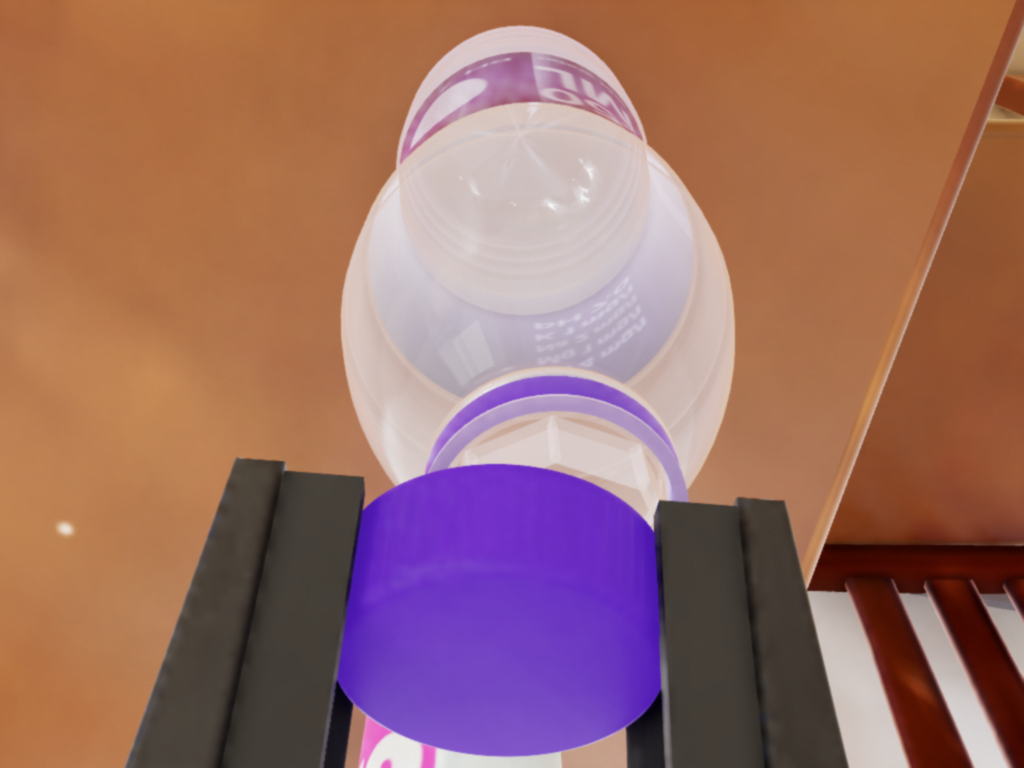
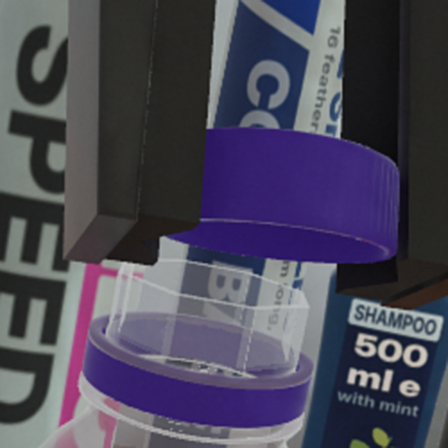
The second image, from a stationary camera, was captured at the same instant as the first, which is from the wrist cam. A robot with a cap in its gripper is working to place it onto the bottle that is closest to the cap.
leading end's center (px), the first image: (502, 573)
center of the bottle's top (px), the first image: (558, 562)
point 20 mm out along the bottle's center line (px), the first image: (569, 687)
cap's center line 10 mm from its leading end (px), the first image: (498, 659)
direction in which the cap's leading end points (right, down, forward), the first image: [0.03, -0.67, 0.74]
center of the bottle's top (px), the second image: (214, 282)
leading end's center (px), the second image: (273, 243)
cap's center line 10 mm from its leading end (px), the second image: (281, 171)
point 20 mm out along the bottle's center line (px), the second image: (242, 136)
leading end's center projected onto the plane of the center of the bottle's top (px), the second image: (264, 292)
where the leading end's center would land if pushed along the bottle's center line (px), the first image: (502, 536)
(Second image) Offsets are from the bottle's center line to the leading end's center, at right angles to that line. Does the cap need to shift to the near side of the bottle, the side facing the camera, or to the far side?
far
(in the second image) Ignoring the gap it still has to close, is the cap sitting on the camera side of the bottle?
Yes
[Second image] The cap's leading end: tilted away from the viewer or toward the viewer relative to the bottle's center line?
toward
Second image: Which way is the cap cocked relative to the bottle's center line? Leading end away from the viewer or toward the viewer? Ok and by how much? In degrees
17° toward
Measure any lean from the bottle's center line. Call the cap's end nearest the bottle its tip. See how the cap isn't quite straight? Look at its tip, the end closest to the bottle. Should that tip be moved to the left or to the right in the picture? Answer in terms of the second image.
Left
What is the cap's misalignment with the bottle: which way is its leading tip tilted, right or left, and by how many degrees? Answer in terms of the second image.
Right, 5 degrees
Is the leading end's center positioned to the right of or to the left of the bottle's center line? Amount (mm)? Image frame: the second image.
7 mm right
